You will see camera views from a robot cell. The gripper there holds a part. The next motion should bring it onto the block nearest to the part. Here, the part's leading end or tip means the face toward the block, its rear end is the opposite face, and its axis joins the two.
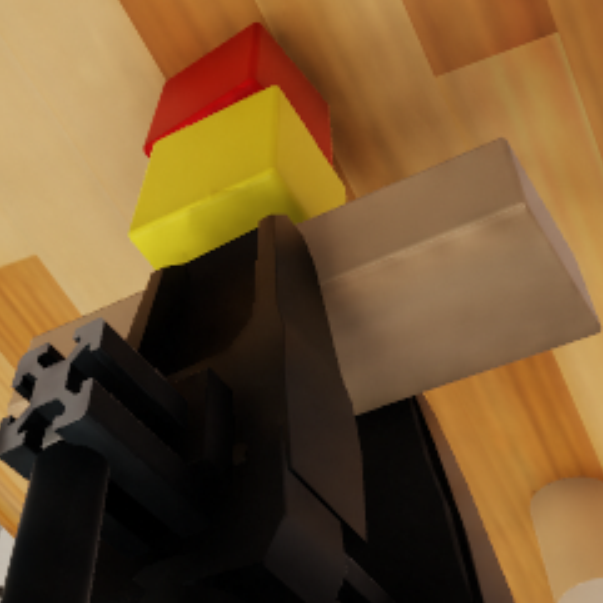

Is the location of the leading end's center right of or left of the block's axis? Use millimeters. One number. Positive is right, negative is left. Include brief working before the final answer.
Leading end at [288, 298], block at [240, 264]
Gap along the axis ≈ 5.6 mm
Pushed straight on, it lands at [288, 274]
Its miss has a component of 48.4 px right
Scale that way ≈ 5.69 px/mm
Offset = 48.4 / 5.69 = 8.5 mm
So: 8.5

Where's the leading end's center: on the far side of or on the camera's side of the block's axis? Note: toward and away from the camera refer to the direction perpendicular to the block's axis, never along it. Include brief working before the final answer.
Leading end at [288, 298], block at [240, 264]
Gap along the axis ≈ 5.6 mm
Pushed straight on, it lands at [288, 274]
Its miss has a component of 7.4 px away from the camera
Scale that way ≈ 4.34 px/mm
Offset = 7.4 / 4.34 = 1.7 mm
So: far side

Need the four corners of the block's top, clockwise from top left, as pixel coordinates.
[121, 238], [271, 168], [357, 289], [213, 347]
